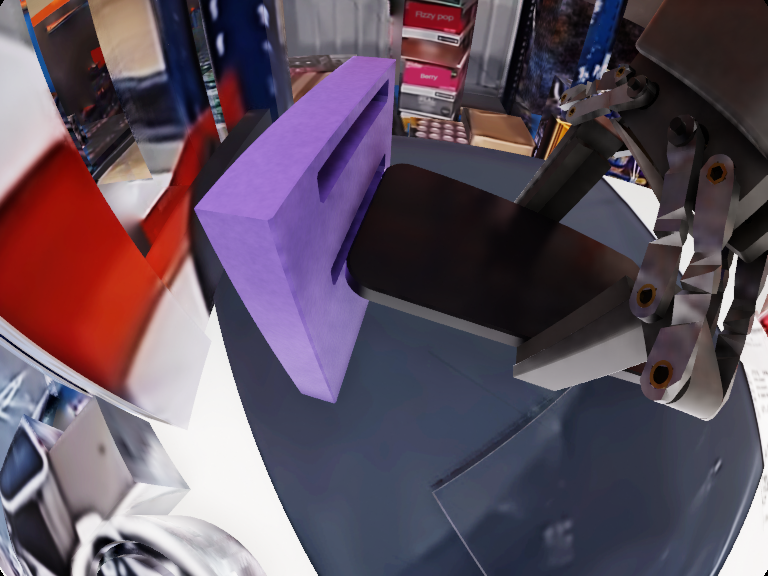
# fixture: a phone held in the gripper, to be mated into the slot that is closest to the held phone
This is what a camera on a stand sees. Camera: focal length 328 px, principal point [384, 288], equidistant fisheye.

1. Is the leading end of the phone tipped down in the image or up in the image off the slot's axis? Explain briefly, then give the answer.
Leading end at [367, 212]
50 mm back along its center line: [478, 250]
If it were straight, that would be at [484, 237]
The difference has a component of 14.4 px down in the image
At about 2.37 px/mm, that's 14.4 / 2.37 = 6.1 mm
Its back end leans asin(6.1 / 50) = 7° that way, so its leading end points up in the image
So: up
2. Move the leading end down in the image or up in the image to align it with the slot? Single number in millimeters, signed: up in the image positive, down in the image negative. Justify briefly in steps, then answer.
Leading end at [367, 212], slot at [363, 208]
Gap along the axis ≈ 2.7 mm
Pushed straight in, it lands at [361, 211]
Its miss has a component of 2.4 px down in the image
Scale that way ≈ 2.33 px/mm
Offset = 2.4 / 2.33 = 1.0 mm
So: +1.0
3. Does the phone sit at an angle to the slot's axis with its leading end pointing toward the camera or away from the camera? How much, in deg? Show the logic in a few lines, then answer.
If it were straight, the phone would be seen about 78° from end-on
It's seen about 84° from end-on
Its back end leans 84 - 78 = 6° away from the camera, so its leading end points toward the camera
So: 6 degrees toward
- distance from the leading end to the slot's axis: 3.3 mm
